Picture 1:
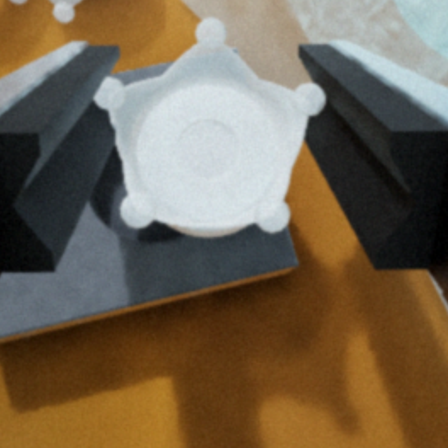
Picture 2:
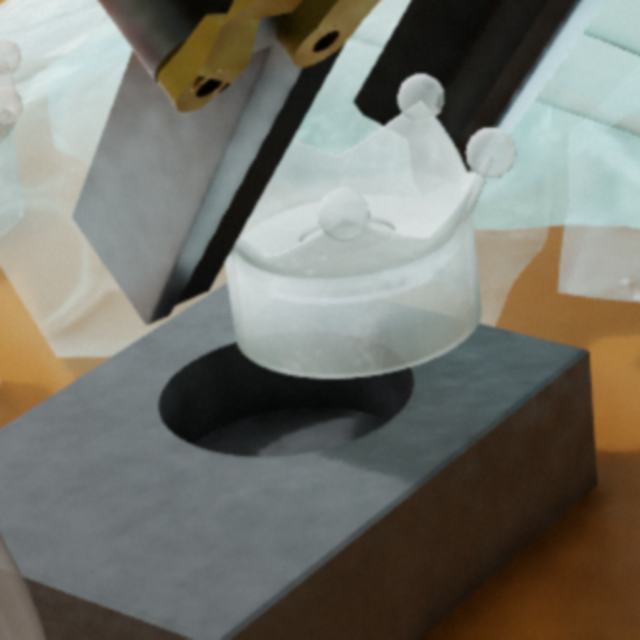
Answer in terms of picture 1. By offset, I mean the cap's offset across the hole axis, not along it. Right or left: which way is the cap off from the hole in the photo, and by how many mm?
Right, 15.1 mm

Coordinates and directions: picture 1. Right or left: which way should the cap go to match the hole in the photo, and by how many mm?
Left, 15.1 mm

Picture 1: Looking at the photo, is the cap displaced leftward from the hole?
No

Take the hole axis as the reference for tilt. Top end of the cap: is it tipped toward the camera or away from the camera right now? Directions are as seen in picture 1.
away

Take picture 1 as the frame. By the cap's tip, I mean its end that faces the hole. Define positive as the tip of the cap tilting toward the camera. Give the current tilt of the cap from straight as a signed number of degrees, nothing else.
2
